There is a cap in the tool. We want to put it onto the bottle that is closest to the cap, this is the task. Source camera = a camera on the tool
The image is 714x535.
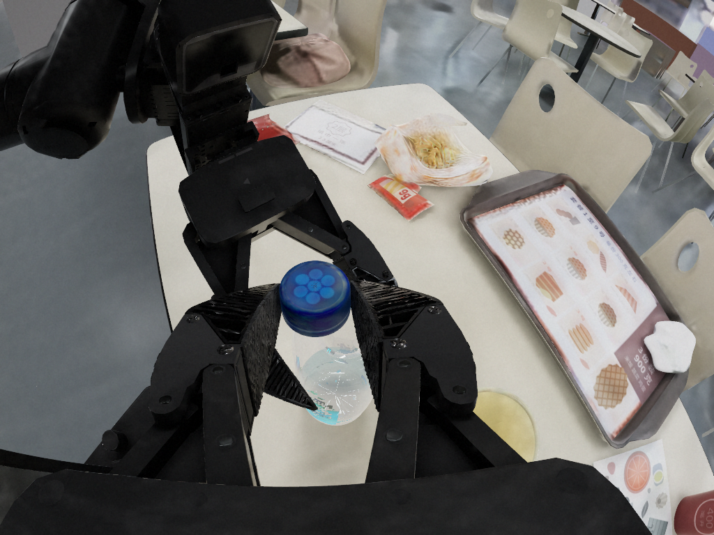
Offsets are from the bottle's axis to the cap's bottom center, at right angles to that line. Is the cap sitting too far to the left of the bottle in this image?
Yes

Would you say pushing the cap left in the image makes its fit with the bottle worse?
Yes

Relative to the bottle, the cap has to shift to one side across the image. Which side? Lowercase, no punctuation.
right

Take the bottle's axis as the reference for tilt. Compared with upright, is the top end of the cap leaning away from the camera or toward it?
away

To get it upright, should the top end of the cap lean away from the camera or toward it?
toward
